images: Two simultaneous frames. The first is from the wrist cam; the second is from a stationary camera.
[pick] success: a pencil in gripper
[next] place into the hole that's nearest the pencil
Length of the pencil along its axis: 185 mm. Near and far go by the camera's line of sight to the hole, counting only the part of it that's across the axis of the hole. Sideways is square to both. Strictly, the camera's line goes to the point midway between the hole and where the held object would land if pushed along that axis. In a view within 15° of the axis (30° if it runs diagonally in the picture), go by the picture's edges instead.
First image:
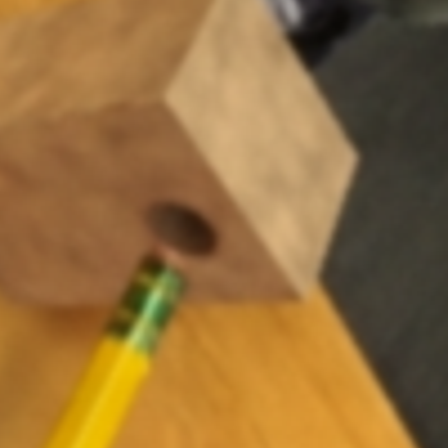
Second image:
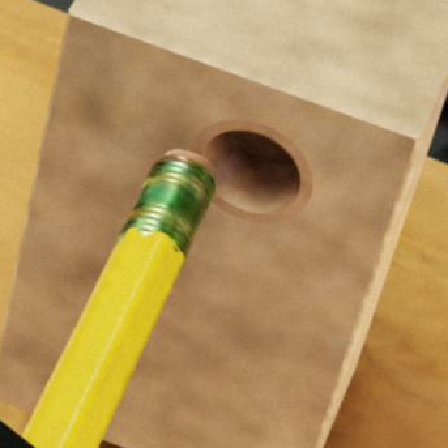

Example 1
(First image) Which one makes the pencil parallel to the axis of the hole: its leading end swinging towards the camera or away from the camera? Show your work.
If it were straight, the pencil would be seen about 57° from end-on
It's seen about 61° from end-on
Its back end leans 61 - 57 = 4° away from the camera, so its leading end points towards the camera
Answer: away
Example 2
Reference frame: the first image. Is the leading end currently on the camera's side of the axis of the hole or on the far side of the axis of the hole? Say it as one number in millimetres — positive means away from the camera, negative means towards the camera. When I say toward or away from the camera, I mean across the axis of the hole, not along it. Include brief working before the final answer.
The first image: leading end at [172, 253], hole at [180, 229]
The second image: leading end at [193, 162], hole at [250, 172]
Let g be the gap along the axis, d the offset away from the first image's camera, and s the offset to the right in the first image
s ≈ 0.4 mm
In the first image it looks 3.9 mm out along the axis: 0.83 g + 0.56 d = 3.9
In the second image it looks -7.2 mm across the axis (right is positive): 0.81 d + 0.59 s = -7.2
Solving: g = 10.9 mm, d = -9.2 mm
Answer: -9.2
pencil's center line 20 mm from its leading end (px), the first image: [119, 358]
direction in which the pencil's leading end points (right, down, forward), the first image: [0.47, -0.70, 0.54]
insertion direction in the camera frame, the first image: [0.43, -0.67, 0.61]
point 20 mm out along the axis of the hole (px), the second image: [206, 258]
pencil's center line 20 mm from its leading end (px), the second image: [145, 261]
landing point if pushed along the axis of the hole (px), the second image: [217, 117]
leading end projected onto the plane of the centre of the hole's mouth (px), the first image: [195, 202]
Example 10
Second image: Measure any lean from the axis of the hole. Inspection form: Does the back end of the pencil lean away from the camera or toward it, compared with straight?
The back end leans 4° away from the camera.
